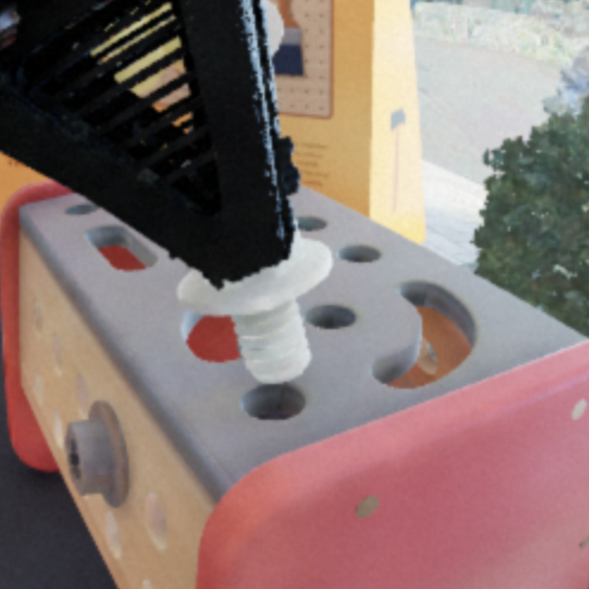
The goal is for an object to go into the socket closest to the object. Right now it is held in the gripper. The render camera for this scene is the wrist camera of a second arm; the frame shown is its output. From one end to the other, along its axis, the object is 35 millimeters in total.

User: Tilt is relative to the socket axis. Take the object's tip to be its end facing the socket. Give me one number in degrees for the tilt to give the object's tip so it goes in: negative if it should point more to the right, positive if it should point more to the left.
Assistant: +14°
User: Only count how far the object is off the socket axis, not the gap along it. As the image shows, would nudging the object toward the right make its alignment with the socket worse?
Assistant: Yes
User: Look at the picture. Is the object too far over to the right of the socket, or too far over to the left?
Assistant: right
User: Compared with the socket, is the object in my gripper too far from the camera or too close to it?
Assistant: It's too close to the camera.
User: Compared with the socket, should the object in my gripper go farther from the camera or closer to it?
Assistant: It should go farther from the camera.
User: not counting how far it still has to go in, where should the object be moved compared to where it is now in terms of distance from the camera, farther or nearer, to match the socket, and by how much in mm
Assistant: farther, 3 mm
